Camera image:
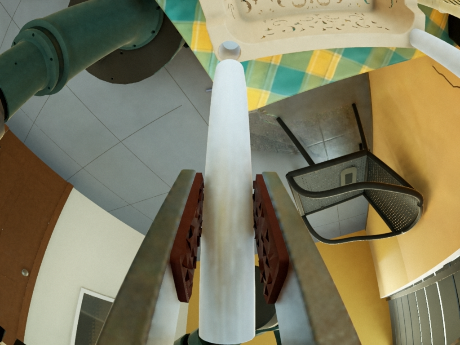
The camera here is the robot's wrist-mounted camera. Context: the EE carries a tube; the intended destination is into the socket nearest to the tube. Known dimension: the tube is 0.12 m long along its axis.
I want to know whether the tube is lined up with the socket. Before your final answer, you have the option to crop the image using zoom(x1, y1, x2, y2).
zoom(130, 10, 270, 150)
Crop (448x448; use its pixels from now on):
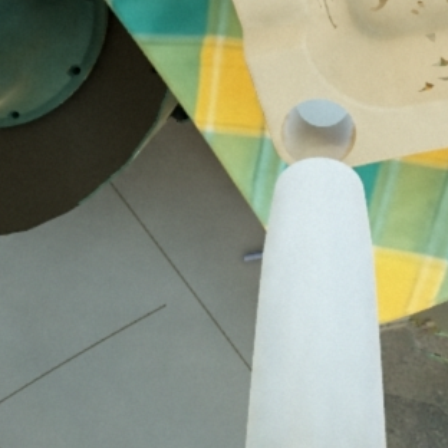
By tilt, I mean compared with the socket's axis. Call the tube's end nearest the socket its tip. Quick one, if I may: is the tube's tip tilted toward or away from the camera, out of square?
Toward
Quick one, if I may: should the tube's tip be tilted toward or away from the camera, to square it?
Away
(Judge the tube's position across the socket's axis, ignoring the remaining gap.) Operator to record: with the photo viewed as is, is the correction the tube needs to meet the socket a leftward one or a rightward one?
Leftward
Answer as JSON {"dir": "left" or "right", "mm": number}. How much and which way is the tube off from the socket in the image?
{"dir": "right", "mm": 1.7}
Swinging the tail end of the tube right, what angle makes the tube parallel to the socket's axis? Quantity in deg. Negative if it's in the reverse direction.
-4
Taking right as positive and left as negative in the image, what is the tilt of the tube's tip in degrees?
-4°
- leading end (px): (319,191)
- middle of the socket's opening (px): (318,133)
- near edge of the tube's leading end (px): (325,156)
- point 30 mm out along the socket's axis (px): (311,178)
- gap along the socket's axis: 35.6 mm
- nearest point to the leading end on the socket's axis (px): (309,189)
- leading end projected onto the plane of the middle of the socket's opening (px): (325,135)
